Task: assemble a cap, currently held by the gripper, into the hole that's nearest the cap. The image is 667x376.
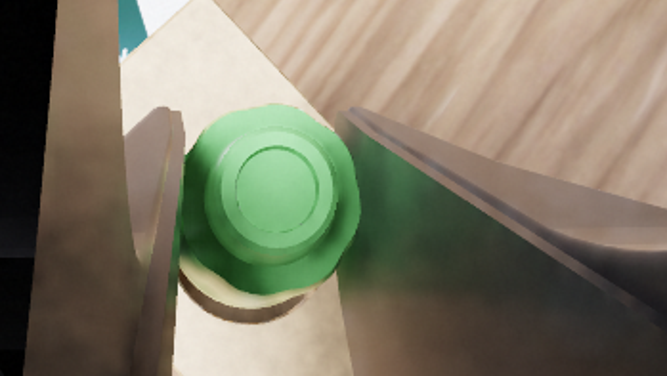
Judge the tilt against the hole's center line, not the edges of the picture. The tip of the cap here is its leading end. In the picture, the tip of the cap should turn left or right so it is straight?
right
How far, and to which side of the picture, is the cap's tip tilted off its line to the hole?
4° to the left
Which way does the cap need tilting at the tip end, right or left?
Right
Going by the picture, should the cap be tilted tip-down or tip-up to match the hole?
tip-up
